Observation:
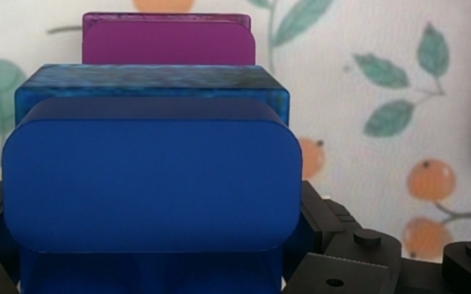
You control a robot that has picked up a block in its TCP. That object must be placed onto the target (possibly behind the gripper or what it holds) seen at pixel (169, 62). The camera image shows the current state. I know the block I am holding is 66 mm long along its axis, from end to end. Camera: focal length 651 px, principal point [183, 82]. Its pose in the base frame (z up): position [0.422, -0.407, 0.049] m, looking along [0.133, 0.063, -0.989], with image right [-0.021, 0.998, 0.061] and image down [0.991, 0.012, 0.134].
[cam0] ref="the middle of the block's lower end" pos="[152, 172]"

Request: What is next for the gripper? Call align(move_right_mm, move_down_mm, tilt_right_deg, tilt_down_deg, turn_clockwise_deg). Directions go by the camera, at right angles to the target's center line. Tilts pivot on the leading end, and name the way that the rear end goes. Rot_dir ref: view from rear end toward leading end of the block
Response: align(6.4, -27.9, 1, -3, 0)
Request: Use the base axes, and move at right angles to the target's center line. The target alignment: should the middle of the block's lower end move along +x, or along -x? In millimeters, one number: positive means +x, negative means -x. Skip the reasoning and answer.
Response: -28.0
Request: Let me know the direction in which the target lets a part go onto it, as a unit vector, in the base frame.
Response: [0.00, 0.00, -1.00]
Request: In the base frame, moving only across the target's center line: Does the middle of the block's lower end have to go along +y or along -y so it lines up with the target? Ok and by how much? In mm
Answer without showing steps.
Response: 5.8 mm +y
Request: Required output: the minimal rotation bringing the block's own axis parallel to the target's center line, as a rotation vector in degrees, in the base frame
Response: [-1, -3, 0]
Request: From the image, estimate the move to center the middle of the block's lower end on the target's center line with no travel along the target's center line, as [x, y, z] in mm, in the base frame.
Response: [-28.0, 5.8, 0.0]
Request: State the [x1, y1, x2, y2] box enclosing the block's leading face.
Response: [39, 63, 264, 274]
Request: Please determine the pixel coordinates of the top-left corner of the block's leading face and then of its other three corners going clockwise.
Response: [39, 63], [264, 65], [256, 272], [45, 274]
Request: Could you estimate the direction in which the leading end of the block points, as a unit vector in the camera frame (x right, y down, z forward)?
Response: [-0.05, -0.18, 0.98]
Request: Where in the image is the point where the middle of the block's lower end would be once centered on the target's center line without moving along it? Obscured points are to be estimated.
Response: [174, 75]
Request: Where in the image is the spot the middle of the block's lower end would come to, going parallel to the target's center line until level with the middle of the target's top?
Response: [151, 143]
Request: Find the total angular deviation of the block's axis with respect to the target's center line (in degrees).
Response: 2.7
